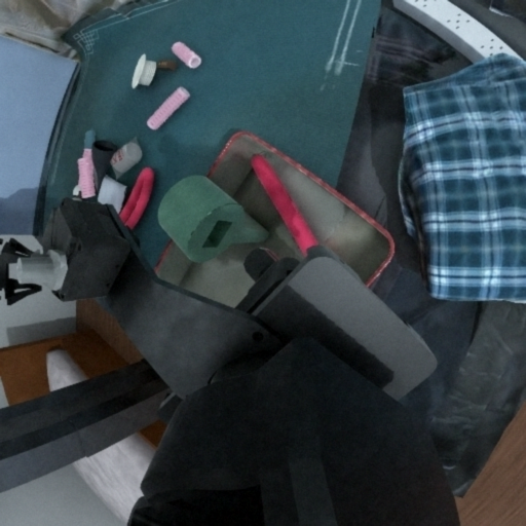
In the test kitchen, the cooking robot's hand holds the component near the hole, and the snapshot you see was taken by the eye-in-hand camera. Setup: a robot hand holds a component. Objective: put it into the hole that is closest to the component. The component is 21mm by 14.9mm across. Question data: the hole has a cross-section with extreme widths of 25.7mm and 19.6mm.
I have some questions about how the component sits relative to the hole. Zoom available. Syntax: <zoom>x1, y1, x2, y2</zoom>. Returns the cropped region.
<zoom>190, 170, 300, 280</zoom>
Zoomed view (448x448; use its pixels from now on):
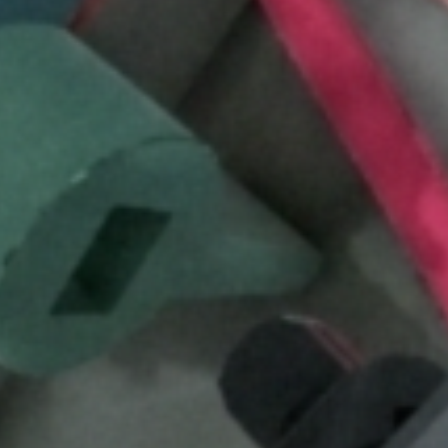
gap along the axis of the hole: 34 mm
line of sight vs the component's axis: 69°
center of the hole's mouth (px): (111, 262)
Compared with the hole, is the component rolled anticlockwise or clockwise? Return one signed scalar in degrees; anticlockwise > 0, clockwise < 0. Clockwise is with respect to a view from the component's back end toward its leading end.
-4
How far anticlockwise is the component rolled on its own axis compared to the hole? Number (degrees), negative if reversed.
-4
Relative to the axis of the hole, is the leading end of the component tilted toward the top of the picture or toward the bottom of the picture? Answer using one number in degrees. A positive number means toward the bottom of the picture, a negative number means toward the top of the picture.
-4
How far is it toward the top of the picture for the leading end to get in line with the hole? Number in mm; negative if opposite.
-8
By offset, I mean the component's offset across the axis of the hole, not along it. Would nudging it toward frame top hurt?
Yes
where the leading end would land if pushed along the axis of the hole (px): (139, 233)
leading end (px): (257, 342)
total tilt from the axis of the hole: 5°
